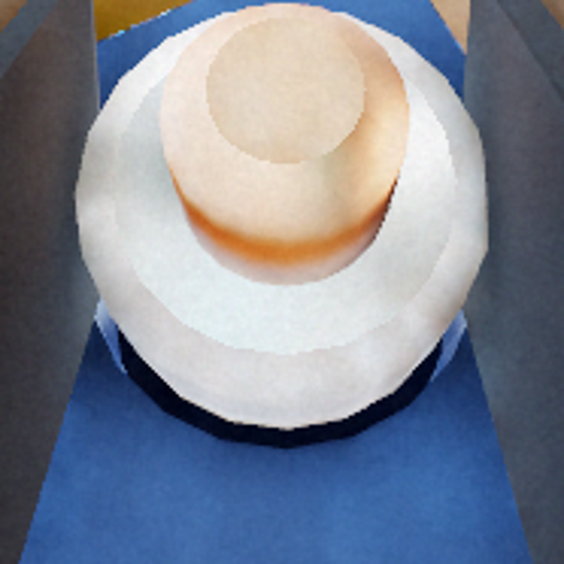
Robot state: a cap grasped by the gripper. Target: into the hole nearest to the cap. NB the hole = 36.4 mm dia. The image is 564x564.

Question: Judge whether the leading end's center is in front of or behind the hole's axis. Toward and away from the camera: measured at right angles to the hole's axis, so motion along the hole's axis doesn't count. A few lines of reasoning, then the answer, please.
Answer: Leading end at (285, 251), hole at (284, 247)
Gap along the axis ≈ 3.9 mm
Pushed straight in, it lands at (285, 263)
Its miss has a component of 16.7 px toward the viewer
Scale that way ≈ 10.32 px/mm
Offset = 16.7 / 10.32 = 1.6 mm
Answer: In front
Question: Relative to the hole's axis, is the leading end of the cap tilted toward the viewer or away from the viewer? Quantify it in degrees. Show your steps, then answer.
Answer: If it were straight, the cap would be seen about 18° from end-on
It's seen about 15° from end-on
Its back end leans 18 - 15 = 3° toward the viewer, so its leading end points away from the viewer
Answer: Away, 3°
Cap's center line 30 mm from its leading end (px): (285, 127)
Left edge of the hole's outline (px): (85, 238)
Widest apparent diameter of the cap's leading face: 348 px
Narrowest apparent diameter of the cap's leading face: 333 px
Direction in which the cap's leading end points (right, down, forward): [-0.05, 0.33, 0.94]
